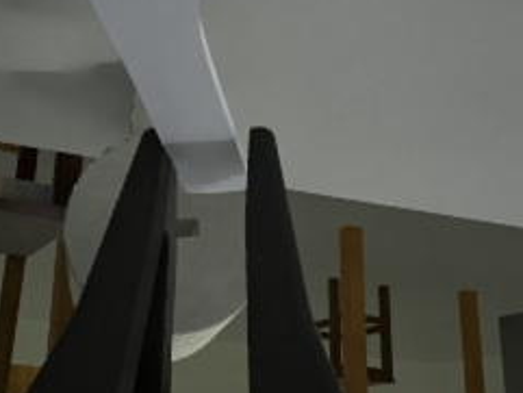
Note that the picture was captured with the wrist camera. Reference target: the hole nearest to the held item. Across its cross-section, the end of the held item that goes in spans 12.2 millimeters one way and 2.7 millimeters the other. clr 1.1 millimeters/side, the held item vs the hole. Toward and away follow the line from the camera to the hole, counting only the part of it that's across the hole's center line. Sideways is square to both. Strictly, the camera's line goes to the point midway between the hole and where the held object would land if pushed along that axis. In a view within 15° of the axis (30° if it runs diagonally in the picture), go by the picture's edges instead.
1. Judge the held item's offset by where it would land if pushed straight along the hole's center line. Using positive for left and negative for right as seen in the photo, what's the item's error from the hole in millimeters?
-6.4 mm
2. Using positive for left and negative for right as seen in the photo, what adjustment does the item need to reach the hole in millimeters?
+6.4 mm
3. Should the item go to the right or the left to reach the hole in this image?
The left
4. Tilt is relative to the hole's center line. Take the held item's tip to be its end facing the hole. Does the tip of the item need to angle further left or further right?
Further left
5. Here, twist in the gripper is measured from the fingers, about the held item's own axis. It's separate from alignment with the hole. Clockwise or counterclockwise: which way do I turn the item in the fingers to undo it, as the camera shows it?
clockwise
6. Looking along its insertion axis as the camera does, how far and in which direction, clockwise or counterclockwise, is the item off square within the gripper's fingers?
It's 4.9° counterclockwise off square in the fingers.
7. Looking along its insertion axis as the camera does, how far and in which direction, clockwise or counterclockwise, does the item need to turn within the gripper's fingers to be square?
It needs to turn 4.9° clockwise in the fingers.
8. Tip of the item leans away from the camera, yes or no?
Yes
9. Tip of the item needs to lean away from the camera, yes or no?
No
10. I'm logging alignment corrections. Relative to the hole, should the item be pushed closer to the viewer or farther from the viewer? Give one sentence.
It should be pushed farther from the viewer.
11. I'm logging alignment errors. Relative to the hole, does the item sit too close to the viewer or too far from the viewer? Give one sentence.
It sits too close to the viewer.
